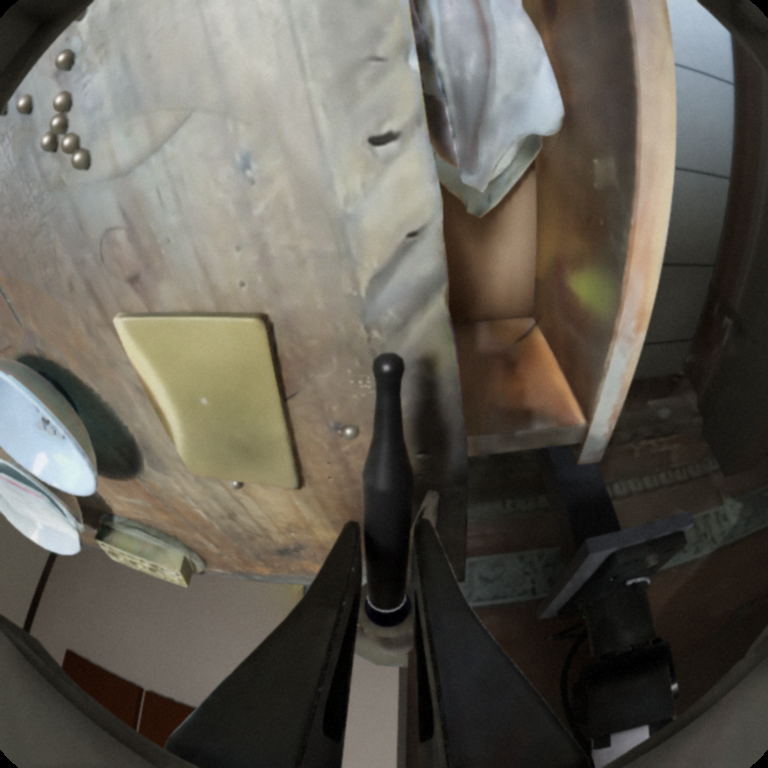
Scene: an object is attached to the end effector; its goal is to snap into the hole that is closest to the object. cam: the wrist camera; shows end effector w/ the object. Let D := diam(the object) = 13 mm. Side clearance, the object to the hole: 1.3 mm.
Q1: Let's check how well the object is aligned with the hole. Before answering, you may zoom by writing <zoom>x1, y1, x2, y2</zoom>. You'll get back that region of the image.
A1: <zoom>310, 480, 480, 650</zoom>
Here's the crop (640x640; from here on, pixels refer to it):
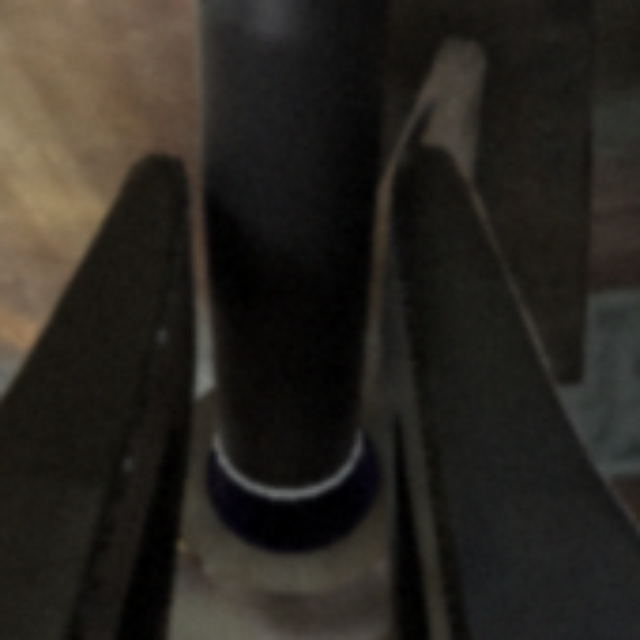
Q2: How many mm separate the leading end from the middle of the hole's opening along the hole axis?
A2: Hard to tell when looking along the axis: roughly 9 to 25 mm. A look from the side would settle it.
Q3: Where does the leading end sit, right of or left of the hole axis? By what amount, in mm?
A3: 0 mm
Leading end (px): (287, 451)
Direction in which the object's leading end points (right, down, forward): [0.00, 0.91, 0.42]
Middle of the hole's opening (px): (292, 474)
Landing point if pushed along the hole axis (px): (295, 479)
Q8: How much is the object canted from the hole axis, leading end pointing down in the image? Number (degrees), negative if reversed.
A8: 16.3
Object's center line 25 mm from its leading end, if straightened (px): (266, 371)
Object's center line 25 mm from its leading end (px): (289, 294)
